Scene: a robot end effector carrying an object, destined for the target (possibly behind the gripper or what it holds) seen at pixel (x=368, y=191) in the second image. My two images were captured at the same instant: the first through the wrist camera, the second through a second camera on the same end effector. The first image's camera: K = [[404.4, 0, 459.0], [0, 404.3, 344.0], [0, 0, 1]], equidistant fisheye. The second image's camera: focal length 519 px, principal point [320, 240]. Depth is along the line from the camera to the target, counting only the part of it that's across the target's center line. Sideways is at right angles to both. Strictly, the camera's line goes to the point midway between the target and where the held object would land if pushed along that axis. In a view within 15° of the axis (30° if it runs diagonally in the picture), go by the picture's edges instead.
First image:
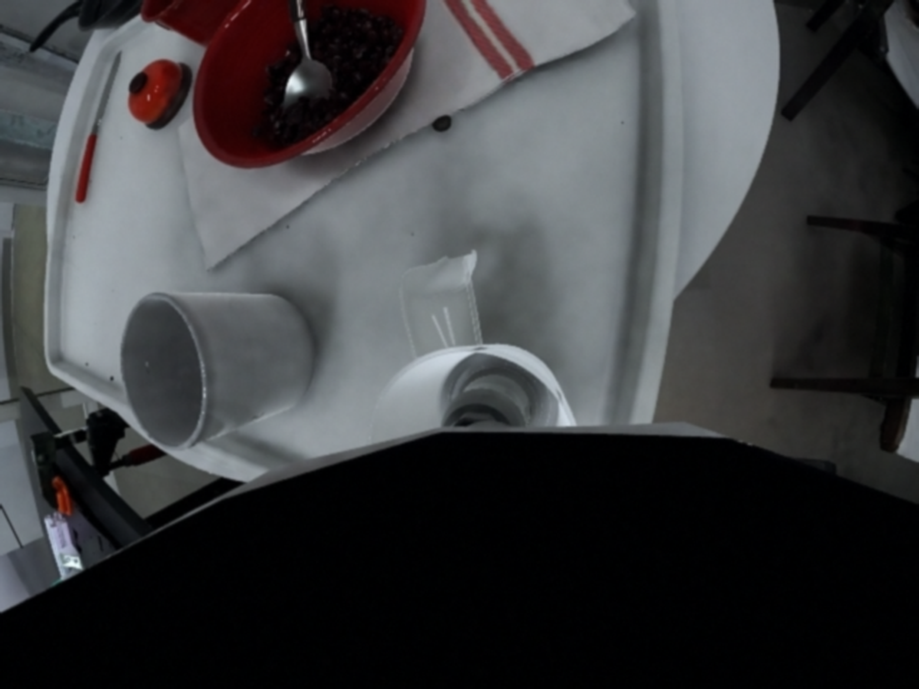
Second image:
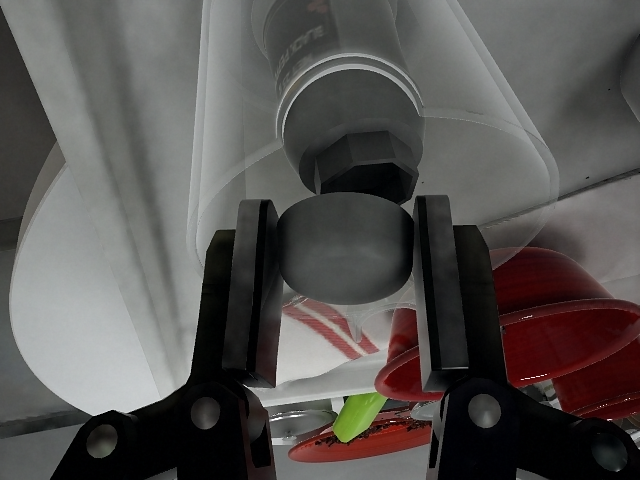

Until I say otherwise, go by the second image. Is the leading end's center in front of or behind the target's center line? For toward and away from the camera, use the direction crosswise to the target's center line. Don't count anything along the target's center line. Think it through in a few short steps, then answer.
The second image: leading end at [345, 233], target at [368, 191]
The first image: leading end at [488, 461], target at [473, 446]
Let g be the gap along the axis, d the offset away from the second image's camera, and s the offset to the right in the second image
s ≈ -7.3 mm
In the second image it looks 7.8 mm out along the axis: 0.82 g + 0.57 d + 0.02 s = 7.8
In the first image it looks 2.1 mm out along the axis: 0.38 g - 0.72 d + 0.57 s = 2.1
Solving: g = 11.5 mm, d = -2.6 mm
Final answer: in front

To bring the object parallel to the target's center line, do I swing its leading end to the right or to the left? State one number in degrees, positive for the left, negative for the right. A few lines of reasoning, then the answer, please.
Leading end at [345, 233]
10 mm back along its center line: [345, 273]
If it were straight, that would be at [353, 272]
The difference has a component of 8.4 px to the left
At about 4.65 px/mm, that's 8.4 / 4.65 = 1.8 mm
Its rear end leans asin(1.8 / 10) = 10° that way, so its leading end points to the right
Final answer: 10

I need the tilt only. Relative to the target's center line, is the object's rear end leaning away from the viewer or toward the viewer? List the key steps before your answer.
Leading end at [345, 233]
10 mm back along its center line: [345, 273]
If it were straight, that would be at [353, 272]
The difference has a component of 0.8 px toward the viewer
At about 2.1 px/mm, that's 0.8 / 2.1 = 0.4 mm
Its rear end leans asin(0.4 / 10) = 2° that way, so its leading end points away from the viewer
Final answer: toward
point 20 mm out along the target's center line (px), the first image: [462, 465]
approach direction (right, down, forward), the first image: [0.22, -0.09, 0.97]
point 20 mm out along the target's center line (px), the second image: [386, 264]
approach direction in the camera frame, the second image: [-0.15, -0.85, 0.51]
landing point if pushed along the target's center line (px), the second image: [336, 192]
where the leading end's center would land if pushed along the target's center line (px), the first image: [492, 450]
